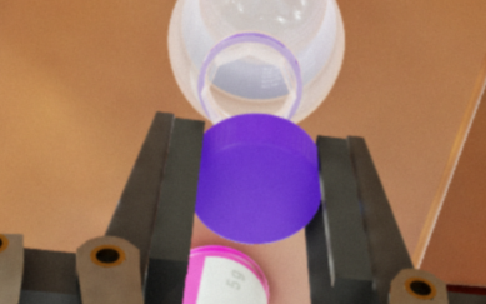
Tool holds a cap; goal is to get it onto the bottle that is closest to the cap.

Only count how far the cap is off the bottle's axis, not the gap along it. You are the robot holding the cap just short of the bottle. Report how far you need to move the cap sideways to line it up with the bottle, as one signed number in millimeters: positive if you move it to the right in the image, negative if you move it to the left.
-4.2 mm

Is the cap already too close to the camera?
No

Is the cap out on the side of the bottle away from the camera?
Yes

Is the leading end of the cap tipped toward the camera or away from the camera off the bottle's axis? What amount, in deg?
Toward, 14.9°

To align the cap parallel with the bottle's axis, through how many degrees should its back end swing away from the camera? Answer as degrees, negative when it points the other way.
-14.9

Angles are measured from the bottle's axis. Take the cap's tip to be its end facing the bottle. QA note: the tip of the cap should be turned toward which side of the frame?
Right
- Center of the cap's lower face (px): (256, 167)
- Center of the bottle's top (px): (248, 96)
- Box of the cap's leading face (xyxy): [190, 112, 320, 217]
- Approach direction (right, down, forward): [-0.02, -0.31, 0.95]
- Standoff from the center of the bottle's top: 33.6 mm
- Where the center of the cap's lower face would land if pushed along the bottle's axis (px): (259, 124)
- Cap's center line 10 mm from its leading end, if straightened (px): (254, 182)
